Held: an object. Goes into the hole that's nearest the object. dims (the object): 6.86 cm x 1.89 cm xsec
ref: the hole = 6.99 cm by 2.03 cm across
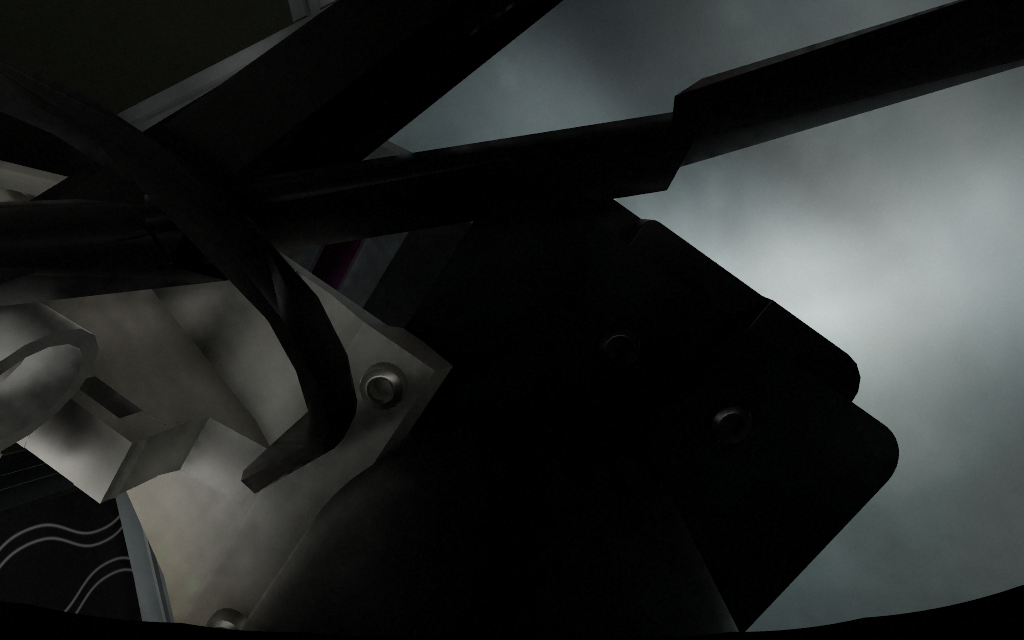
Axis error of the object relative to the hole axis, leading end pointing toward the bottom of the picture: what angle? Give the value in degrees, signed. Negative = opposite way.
-0.7

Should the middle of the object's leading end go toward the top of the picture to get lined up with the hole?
No

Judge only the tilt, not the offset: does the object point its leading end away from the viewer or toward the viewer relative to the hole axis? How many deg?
4.1 degrees toward

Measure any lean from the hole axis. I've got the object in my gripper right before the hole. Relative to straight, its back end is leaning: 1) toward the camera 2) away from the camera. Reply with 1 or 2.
2

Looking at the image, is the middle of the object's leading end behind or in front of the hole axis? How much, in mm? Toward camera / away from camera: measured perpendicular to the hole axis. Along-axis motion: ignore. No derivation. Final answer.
21.1 mm in front
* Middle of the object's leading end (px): x=386, y=282
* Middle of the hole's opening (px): x=322, y=285
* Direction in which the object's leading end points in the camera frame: [-0.80, -0.58, 0.15]
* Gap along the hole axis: 31.1 mm
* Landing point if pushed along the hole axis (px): x=322, y=235
